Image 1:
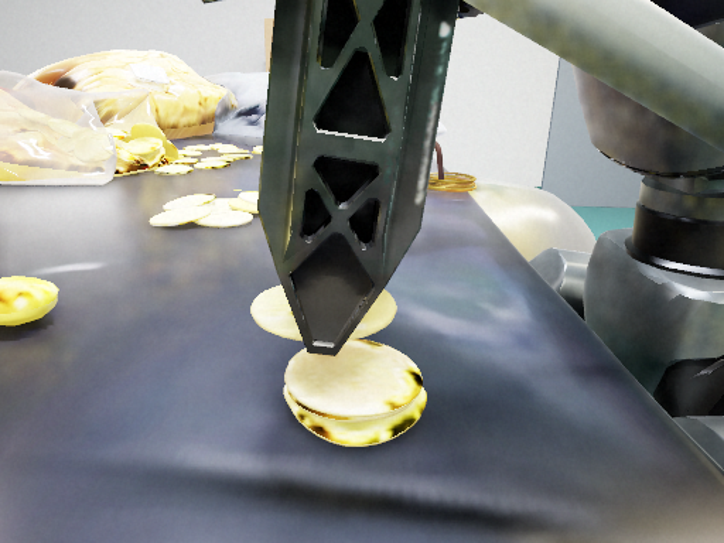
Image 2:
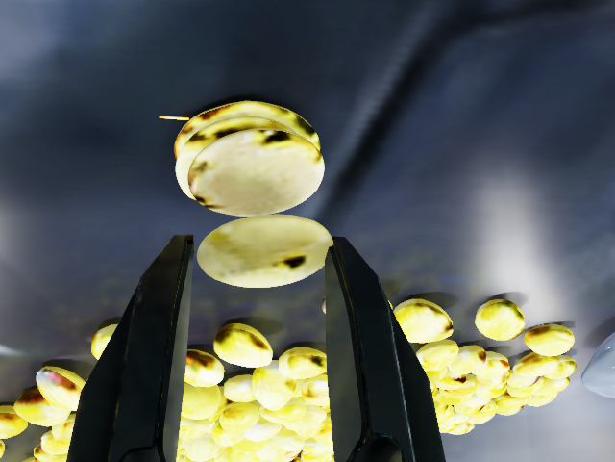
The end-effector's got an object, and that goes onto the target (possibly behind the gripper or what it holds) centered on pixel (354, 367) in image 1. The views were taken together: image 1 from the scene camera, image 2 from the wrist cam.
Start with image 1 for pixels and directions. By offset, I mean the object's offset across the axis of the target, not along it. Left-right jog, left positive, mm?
-7.2 mm

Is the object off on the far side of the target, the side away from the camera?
No

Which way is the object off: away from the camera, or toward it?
toward
